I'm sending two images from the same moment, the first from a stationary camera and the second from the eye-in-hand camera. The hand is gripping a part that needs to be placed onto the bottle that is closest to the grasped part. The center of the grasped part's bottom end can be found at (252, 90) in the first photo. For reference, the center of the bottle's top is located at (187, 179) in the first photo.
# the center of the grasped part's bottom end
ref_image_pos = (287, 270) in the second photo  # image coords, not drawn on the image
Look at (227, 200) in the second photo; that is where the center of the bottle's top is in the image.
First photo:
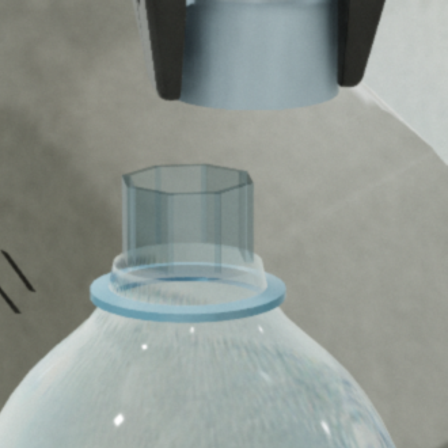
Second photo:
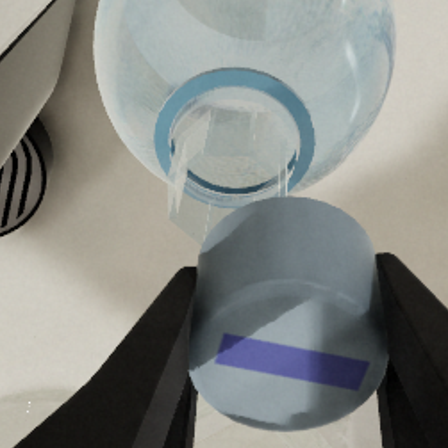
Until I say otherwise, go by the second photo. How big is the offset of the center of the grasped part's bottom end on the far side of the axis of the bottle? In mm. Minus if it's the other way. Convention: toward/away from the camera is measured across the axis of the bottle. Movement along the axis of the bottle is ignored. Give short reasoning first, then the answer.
The second photo: leading end at (287, 270), bottle at (227, 200)
The first photo: leading end at (252, 90), bottle at (187, 179)
Let g be the gap along the axis, d the offset away from the second photo's camera, and s the offset to the right in the second photo
s ≈ 10.8 mm
In the second photo it looks 9.7 mm out along the axis: 0.6 g + 0.79 d - 0.06 s = 9.7
In the first photo it looks 14.6 mm out along the axis: 0.97 g - 0.24 d + 0.02 s = 14.6
Solving: g = 15.2 mm, d = 1.5 mm
Answer: 1.5
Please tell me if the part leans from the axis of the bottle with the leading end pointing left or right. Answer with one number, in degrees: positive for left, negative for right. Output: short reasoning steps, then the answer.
Leading end at (287, 270)
10 mm back along its center line: (288, 321)
If it were straight, that would be at (287, 320)
The difference has a component of 0.5 px right
At about 6.89 px/mm, that's 0.5 / 6.89 = 0.1 mm
Its tail end leans asin(0.1 / 10) = 1° that way, so its leading end points left
Answer: 1
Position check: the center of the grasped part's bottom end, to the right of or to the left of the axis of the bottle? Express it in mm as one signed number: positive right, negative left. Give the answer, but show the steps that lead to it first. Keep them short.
Leading end at (287, 270), bottle at (227, 200)
Gap along the axis ≈ 15.2 mm
Pushed straight on, it lands at (287, 209)
Its miss has a component of 60.2 px right
Scale that way ≈ 5.58 px/mm
Offset = 60.2 / 5.58 = 10.8 mm
Answer: 10.8
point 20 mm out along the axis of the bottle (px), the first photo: (186, 61)
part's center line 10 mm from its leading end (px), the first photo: (253, 31)
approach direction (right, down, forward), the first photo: [0.02, 0.96, 0.26]
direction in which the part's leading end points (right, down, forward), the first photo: [0.01, 0.96, 0.28]
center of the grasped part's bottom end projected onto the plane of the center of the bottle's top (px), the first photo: (252, 179)
